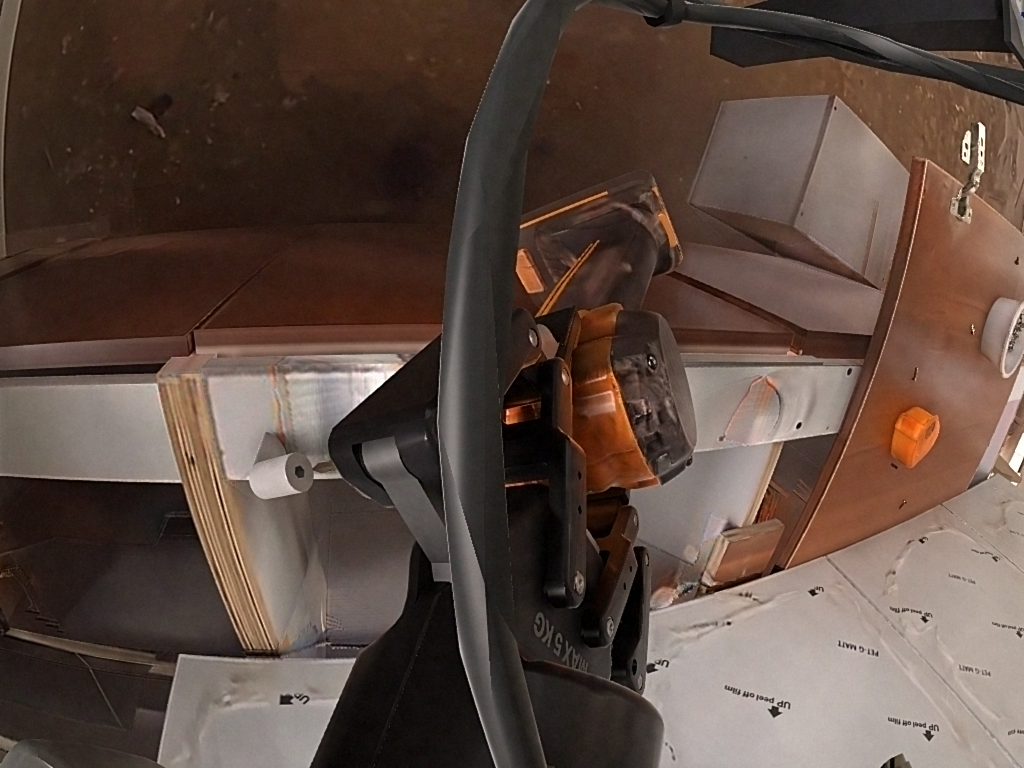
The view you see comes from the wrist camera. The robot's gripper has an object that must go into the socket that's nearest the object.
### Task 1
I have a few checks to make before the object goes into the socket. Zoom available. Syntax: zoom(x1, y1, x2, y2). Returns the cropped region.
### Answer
zoom(260, 430, 360, 530)
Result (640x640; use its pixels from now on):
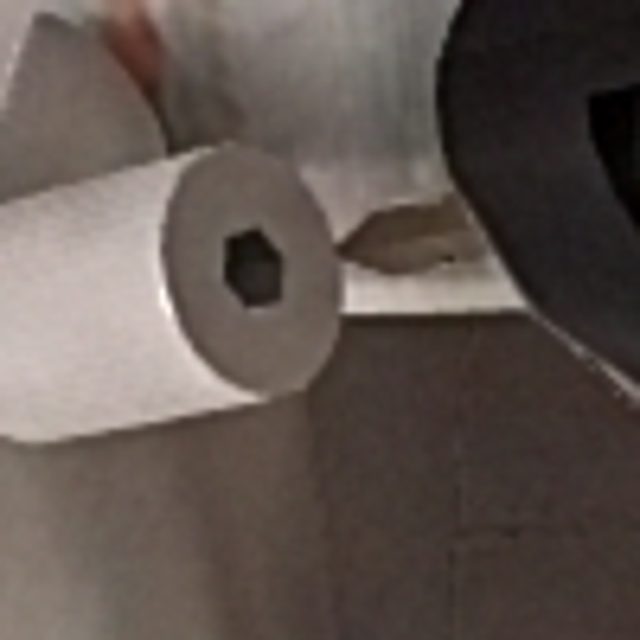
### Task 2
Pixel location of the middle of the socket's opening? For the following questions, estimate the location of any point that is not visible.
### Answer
(254,269)
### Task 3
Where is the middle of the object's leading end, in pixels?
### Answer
(341,250)
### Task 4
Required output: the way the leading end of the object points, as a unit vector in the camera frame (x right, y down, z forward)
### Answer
[-0.86, 0.25, 0.44]
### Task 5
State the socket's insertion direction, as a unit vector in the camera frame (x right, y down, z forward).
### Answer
[-0.91, 0.26, 0.34]
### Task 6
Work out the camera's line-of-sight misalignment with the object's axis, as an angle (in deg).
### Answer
38.7 degrees
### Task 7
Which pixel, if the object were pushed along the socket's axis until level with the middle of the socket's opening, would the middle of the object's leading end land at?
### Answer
(318,256)
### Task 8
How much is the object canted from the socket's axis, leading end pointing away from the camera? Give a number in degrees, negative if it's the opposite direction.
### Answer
6.6
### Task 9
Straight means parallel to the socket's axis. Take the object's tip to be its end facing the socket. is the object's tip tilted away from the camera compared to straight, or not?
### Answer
yes
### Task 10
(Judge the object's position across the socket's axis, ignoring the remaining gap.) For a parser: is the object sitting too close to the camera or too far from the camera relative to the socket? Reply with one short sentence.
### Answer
It is too far from the camera.
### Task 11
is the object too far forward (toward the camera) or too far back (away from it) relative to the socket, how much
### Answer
too far back, 8 mm
